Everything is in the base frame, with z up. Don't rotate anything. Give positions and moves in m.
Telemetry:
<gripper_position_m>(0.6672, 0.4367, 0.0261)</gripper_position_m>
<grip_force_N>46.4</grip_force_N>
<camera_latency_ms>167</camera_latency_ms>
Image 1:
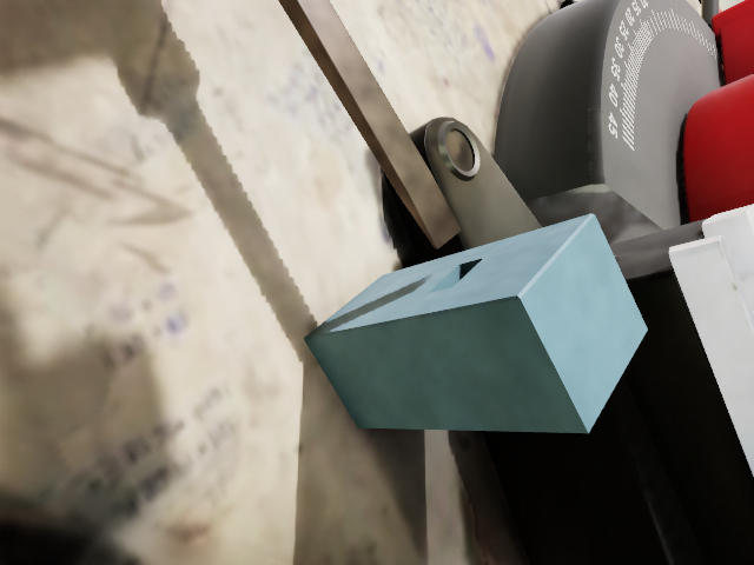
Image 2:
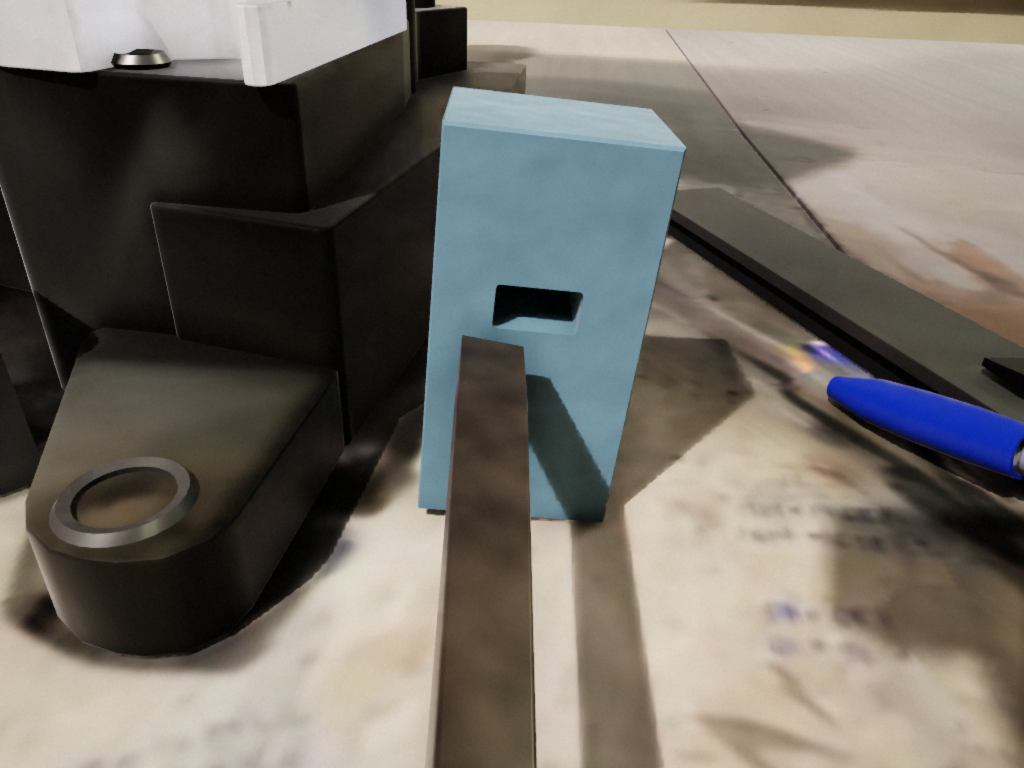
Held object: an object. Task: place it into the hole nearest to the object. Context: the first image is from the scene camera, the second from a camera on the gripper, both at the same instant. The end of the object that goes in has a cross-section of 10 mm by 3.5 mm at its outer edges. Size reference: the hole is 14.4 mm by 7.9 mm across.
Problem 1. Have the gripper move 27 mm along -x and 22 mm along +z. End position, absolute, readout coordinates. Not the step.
(0.6402, 0.4367, 0.0481)
